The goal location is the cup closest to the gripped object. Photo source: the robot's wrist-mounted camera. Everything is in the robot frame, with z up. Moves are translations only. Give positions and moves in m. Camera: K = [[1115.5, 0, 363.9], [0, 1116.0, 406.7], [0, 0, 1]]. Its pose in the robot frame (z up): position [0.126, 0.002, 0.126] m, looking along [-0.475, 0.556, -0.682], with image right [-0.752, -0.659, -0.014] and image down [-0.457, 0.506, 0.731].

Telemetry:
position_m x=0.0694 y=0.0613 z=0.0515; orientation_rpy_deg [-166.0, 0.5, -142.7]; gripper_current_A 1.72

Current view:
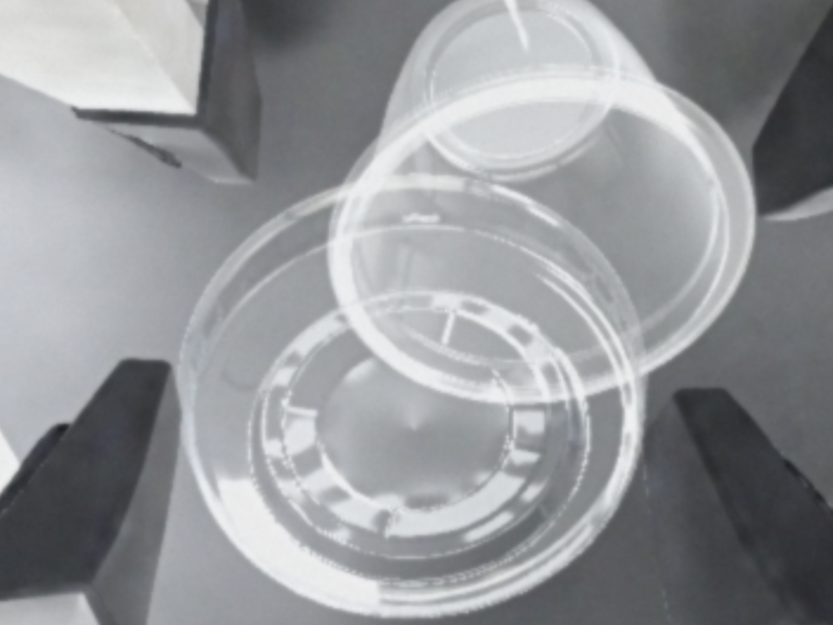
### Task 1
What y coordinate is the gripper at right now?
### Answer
0.0613 m
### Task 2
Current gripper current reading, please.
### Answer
1.72 A
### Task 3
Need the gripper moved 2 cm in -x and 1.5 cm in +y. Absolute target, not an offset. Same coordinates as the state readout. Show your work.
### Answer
Now at x=0.0694 y=0.0613 z=0.0515
Move by x=-0.0200 y=0.0150 z=0.0000
x: 0.0694 - 0.0200 = 0.0494
y: 0.0613 + 0.0150 = 0.0763
z: 0.0515 + 0.0000 = 0.0515
Answer: x=0.0494 y=0.0763 z=0.0515
